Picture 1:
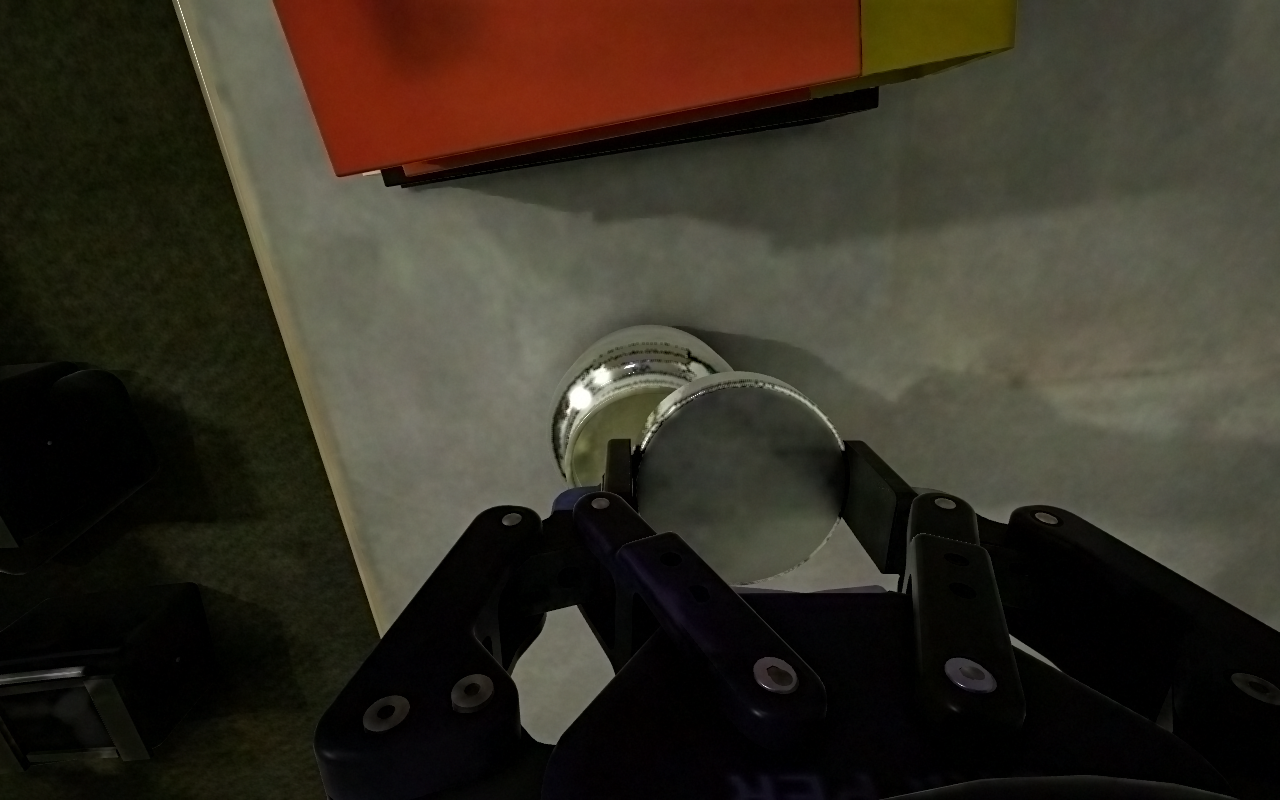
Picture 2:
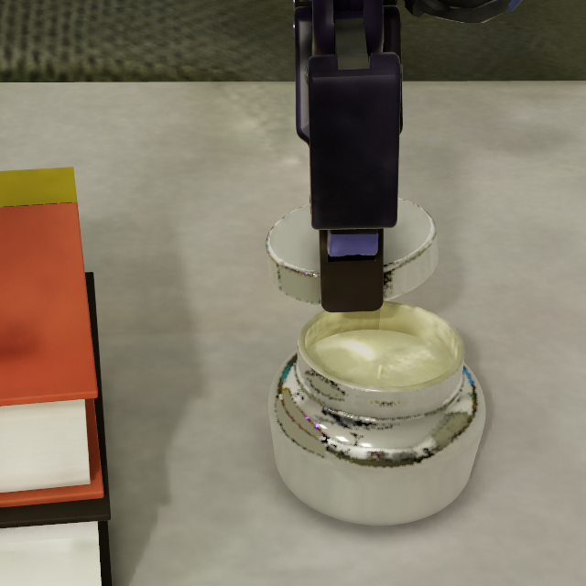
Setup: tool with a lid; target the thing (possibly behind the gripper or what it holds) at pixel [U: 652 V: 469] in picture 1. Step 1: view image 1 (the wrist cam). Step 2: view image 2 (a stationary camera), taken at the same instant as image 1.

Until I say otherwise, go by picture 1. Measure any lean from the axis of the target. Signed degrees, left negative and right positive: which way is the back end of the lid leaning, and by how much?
+2.2°

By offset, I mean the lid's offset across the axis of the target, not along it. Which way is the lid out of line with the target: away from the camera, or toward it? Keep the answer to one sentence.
It is out of line toward the camera.

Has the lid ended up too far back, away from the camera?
No

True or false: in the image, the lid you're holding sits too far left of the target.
False

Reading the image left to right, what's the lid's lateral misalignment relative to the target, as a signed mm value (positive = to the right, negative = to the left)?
+25 mm

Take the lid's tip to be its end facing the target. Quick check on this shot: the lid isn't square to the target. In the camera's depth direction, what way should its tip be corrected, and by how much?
Toward the camera, 8.2°

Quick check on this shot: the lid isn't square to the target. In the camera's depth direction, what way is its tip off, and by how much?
Away from the camera, 8.2°

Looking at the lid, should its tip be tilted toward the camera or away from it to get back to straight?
toward
